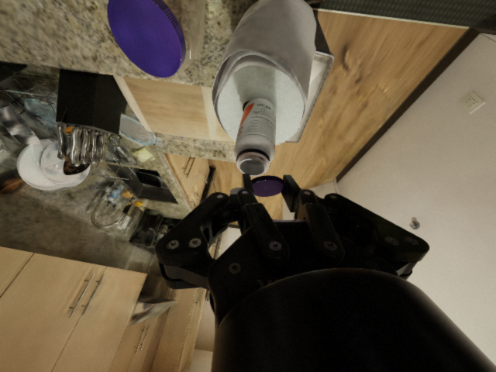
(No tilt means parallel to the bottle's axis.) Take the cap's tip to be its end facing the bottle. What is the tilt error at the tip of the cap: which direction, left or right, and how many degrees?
Left, 8.1°
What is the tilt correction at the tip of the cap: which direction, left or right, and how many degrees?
Right, 8.1°
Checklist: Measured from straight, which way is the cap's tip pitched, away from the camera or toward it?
The tip is pitched 3.9° toward the camera.
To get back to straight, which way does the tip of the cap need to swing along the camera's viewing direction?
Away from the camera
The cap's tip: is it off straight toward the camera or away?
Toward, by 3.9°.
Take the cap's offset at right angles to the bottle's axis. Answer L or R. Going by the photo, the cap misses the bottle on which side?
R
